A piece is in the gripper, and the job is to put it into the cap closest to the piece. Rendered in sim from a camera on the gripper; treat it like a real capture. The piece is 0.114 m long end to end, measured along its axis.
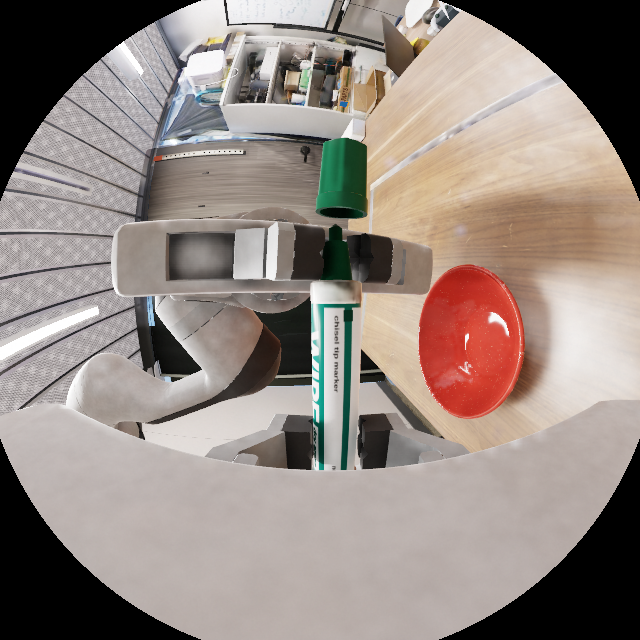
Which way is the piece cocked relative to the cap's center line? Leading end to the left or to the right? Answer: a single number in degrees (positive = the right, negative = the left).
-4.3

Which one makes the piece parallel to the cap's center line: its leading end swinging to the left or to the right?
Right

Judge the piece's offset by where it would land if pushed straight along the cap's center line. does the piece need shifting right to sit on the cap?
yes

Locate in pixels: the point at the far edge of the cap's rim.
[341, 218]

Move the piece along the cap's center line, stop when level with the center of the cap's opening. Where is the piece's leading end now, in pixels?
[336, 212]

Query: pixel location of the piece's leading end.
[335, 223]

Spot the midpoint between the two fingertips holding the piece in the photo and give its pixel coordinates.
[335, 429]

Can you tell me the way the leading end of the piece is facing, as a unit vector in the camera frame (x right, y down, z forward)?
[-0.01, -1.00, -0.09]

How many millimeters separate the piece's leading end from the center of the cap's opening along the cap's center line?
3.8 mm

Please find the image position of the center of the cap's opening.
[341, 213]

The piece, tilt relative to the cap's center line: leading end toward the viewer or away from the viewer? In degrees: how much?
Away, 6.8 deg

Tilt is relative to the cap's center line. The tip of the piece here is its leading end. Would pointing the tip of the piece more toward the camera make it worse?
No
